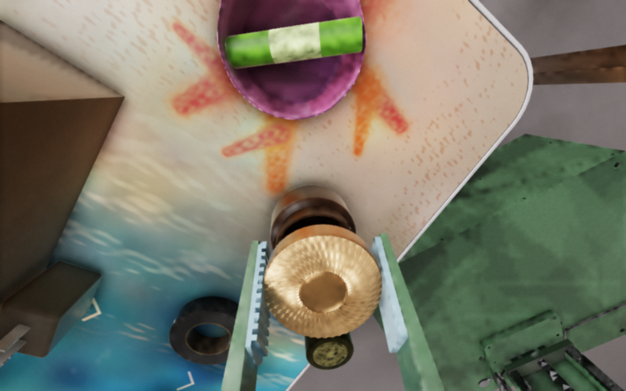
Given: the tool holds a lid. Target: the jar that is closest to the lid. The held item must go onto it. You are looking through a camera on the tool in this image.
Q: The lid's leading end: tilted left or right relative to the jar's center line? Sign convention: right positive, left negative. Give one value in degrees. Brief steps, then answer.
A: Leading end at (321, 275)
10 mm back along its center line: (322, 287)
If it were straight, that would be at (324, 289)
The difference has a component of 1.3 px left
At about 2.17 px/mm, that's 1.3 / 2.17 = 0.6 mm
Its back end leans asin(0.6 / 10) = 3° that way, so its leading end points right
Answer: 3
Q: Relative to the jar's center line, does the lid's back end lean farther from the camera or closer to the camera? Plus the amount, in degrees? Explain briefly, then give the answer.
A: If it were straight, the lid would be seen about 40° from end-on
It's seen about 33° from end-on
Its back end leans 40 - 33 = 7° closer to the camera, so its leading end points farther from the camera
Answer: 7° closer
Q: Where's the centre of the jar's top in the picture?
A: (316, 249)
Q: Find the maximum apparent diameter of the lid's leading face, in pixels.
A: 110
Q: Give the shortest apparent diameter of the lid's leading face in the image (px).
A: 96
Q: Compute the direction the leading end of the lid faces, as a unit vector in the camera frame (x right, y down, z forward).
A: [-0.02, -0.27, 0.96]
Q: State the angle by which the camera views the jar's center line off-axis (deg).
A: 35
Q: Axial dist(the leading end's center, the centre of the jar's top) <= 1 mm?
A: No
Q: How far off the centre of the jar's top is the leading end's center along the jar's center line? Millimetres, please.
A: 22.2 mm
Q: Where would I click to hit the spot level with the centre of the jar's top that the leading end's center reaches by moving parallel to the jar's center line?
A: (316, 249)
